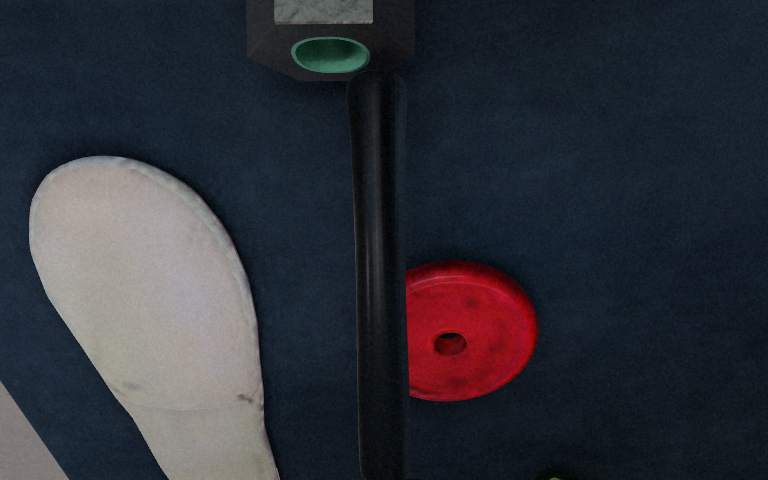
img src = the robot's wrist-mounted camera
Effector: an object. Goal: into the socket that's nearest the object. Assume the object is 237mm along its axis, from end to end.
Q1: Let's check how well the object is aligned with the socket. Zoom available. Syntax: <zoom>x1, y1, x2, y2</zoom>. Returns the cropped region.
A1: <zoom>170, 0, 580, 410</zoom>
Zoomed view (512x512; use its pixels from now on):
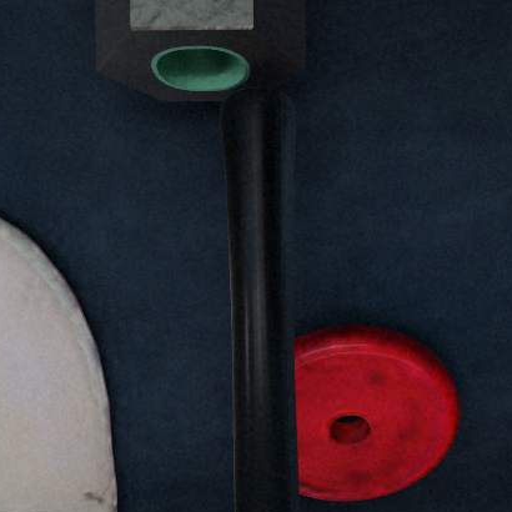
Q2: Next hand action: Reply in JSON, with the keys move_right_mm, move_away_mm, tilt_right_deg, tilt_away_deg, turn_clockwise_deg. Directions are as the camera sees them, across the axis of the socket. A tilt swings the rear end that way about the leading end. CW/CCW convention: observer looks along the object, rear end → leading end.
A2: {"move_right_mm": -14.4, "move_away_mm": -8.2, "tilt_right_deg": 0, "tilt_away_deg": -2, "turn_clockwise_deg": 0}
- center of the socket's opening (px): x=201, y=70
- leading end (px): x=257, y=98
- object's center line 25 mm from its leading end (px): x=259, y=192
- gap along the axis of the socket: 4 mm
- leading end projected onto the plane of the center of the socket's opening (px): x=257, y=82
